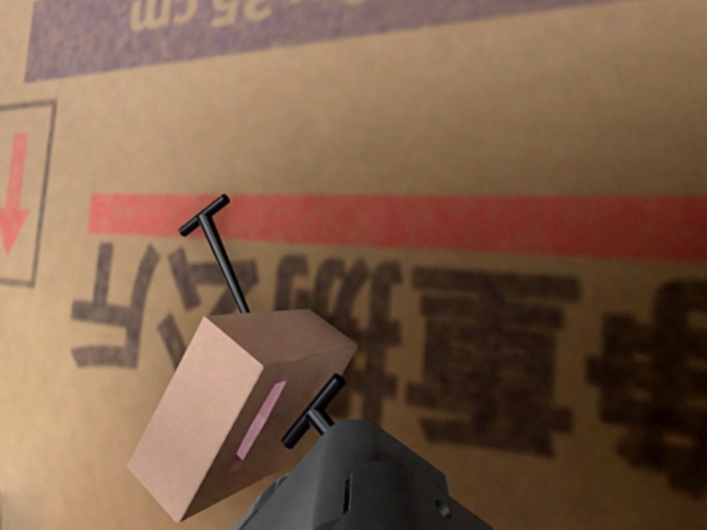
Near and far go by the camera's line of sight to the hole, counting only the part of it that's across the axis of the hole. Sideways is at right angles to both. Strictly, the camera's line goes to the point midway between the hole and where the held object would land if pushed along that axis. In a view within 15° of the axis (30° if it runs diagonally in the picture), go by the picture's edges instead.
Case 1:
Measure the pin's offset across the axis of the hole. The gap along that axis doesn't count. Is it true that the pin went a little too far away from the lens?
Yes
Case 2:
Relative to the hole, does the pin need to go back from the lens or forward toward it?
Forward toward the lens, 3 mm.
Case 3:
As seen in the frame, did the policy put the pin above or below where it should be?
Above
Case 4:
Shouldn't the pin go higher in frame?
No
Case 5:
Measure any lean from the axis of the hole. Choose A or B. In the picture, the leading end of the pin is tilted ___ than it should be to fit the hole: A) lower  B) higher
B
